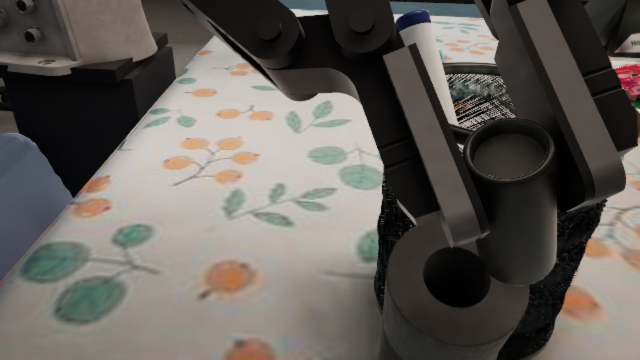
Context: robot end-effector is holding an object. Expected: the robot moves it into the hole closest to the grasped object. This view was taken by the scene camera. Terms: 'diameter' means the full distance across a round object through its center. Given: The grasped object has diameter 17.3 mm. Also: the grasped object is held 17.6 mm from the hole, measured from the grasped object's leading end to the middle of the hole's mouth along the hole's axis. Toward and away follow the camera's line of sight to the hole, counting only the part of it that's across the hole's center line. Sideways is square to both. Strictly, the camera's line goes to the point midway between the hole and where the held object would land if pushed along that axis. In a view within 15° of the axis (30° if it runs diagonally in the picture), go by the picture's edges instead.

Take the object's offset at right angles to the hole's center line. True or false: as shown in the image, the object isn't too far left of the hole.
True
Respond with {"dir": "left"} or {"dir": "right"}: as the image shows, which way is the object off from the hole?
{"dir": "right"}
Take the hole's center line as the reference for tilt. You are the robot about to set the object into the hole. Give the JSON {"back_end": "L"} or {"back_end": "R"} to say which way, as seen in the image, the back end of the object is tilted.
{"back_end": "L"}
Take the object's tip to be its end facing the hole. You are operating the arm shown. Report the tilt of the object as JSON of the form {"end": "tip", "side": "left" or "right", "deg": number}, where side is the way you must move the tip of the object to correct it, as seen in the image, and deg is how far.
{"end": "tip", "side": "left", "deg": 14}
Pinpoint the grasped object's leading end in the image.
(516, 252)
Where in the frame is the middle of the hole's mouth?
(456, 276)
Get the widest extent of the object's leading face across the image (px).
78 px
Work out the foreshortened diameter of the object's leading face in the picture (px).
64 px
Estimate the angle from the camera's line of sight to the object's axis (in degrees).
28°
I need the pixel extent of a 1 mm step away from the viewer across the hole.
3.2
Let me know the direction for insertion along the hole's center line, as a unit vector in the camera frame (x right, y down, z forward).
[0.07, 0.60, 0.80]
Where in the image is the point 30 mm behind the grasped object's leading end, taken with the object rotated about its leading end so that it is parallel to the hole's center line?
(555, 178)
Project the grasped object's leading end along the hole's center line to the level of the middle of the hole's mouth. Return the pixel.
(499, 283)
